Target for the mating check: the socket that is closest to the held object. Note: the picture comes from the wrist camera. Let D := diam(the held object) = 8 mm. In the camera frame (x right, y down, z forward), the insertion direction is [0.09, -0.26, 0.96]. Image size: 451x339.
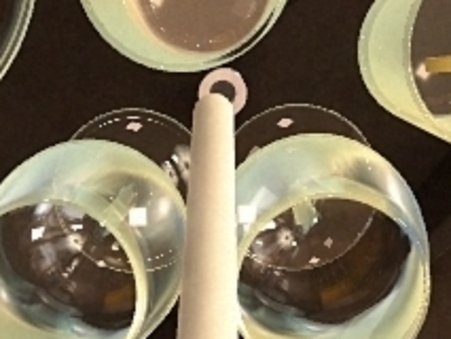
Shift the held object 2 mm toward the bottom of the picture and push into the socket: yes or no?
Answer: No. Swing the held object's rear end 14 deg toward the top of the picture, pivoting on its leading end. Then make that move, and slide it straight in.
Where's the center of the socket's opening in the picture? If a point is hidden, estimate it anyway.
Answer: (222, 93)
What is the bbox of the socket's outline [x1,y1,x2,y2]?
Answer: [208, 79, 236, 107]
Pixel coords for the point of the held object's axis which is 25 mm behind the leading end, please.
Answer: (212, 152)
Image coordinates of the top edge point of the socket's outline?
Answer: (222, 79)
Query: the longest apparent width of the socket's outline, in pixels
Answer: 28 px
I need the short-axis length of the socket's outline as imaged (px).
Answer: 27 px
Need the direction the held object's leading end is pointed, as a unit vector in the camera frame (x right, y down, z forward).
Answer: [0.08, -0.49, 0.87]
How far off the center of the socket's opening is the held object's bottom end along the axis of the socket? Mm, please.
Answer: Hard to tell from nearly end-on: about 167 to 214 mm. A side view would settle it.
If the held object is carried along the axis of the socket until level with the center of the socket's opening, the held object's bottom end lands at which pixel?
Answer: (221, 89)
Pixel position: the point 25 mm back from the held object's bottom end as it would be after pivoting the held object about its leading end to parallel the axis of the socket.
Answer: (211, 118)
